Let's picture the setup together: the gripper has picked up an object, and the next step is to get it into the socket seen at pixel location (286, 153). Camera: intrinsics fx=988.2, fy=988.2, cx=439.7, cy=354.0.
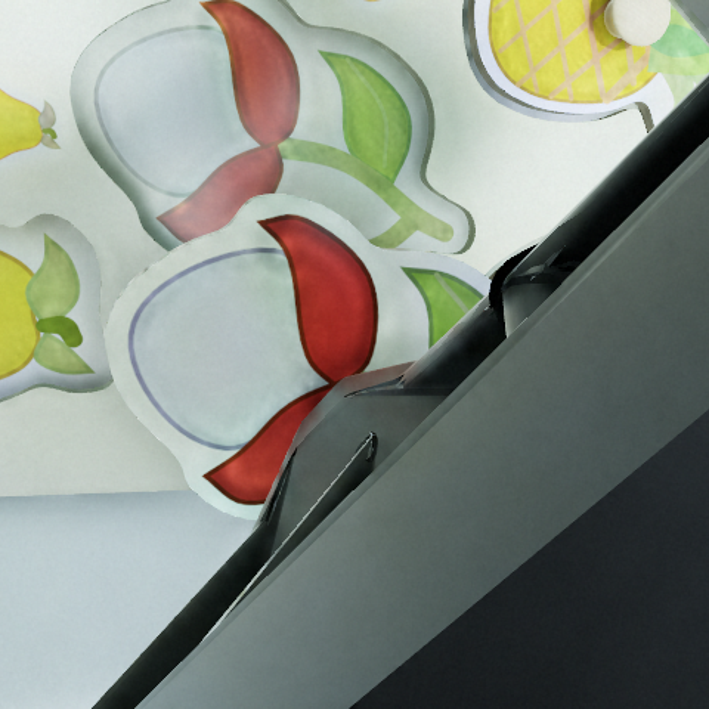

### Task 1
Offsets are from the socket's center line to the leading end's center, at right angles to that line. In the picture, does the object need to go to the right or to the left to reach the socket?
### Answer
It needs to go to the left.
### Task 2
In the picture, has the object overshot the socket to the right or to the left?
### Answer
It has overshot to the right.
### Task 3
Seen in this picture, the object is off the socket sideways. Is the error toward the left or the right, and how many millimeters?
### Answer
Toward the right, 1 mm
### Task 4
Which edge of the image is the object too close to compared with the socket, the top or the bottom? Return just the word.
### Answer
bottom
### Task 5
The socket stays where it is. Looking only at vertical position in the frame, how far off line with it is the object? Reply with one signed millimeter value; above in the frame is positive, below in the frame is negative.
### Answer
-38 mm
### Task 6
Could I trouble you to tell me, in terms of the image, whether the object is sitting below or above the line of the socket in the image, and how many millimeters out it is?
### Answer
Below, 38 mm
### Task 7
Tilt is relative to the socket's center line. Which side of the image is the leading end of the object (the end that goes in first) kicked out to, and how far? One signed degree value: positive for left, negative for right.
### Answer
-5°
